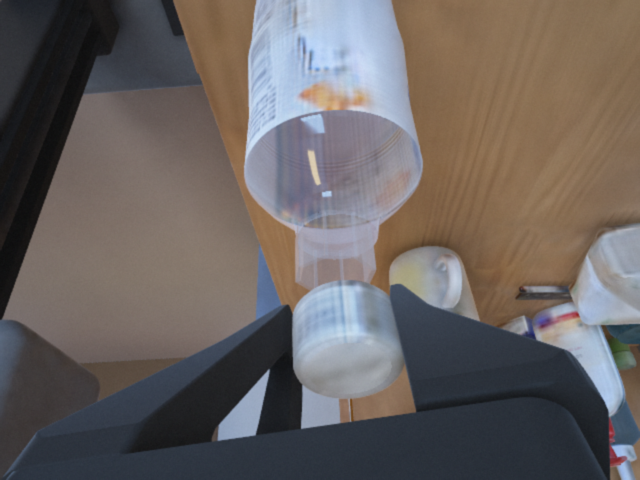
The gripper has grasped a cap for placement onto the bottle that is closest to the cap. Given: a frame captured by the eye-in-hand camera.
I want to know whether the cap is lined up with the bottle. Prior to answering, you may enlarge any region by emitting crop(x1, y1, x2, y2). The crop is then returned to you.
crop(230, 190, 450, 410)
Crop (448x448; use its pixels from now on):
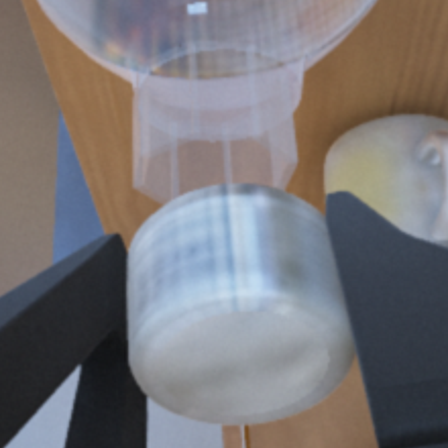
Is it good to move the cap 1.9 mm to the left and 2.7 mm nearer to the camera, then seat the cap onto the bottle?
Not yet. Swing the cap's back end 17 deg further from the camera, pivoting on its leading end. Then make that move, and guide it straight on.
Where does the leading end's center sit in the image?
(232,250)
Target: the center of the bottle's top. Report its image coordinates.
(214,175)
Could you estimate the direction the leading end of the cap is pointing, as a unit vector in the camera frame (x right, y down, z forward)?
[-0.03, -0.63, 0.77]
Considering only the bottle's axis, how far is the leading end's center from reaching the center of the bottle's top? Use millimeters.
10.6 mm
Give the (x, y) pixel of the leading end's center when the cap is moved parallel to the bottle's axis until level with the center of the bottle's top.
(228,183)
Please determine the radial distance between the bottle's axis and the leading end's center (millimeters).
3.4
